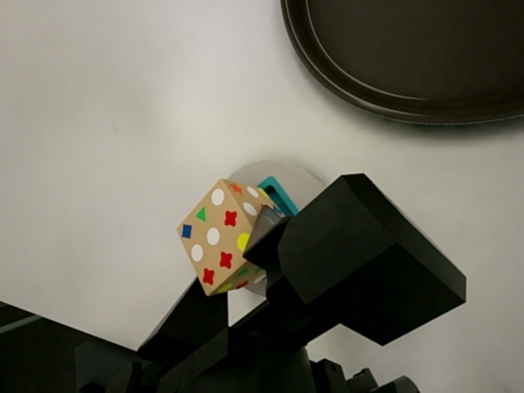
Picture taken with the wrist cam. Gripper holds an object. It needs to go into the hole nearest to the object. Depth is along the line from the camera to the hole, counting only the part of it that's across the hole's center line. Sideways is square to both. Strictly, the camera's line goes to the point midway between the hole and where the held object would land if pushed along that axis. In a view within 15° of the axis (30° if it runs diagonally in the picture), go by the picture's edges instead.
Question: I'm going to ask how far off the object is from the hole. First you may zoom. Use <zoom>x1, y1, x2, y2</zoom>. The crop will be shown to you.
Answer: <zoom>190, 140, 360, 310</zoom>
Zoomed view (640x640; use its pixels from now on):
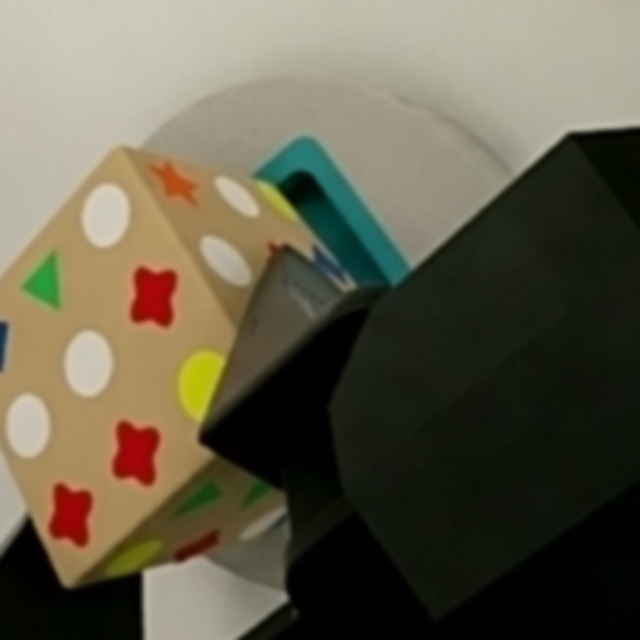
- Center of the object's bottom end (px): (267, 358)
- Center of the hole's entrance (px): (283, 336)
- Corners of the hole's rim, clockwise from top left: (137, 306), (301, 158), (457, 372), (266, 509)
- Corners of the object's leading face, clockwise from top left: (275, 183), (430, 372), (258, 540), (134, 347)
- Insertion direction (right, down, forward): [0.45, -0.03, 0.89]
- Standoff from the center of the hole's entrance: 11.2 mm
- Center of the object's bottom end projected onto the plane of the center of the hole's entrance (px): (288, 350)
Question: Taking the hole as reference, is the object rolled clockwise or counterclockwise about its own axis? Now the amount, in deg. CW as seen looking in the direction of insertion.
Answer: Counterclockwise, 8°
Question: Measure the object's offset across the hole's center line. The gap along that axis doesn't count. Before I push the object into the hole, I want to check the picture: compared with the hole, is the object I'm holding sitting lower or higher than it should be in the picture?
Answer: lower
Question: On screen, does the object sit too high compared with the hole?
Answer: No
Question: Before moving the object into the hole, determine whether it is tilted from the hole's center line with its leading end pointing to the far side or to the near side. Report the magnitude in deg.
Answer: Near side, 3°
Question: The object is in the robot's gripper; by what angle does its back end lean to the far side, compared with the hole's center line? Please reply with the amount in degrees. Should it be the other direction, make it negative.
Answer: 3
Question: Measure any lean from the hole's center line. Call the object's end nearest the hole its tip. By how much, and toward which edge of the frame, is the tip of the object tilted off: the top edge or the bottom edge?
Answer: 10° toward the bottom edge
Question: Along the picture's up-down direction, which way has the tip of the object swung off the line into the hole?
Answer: Downward
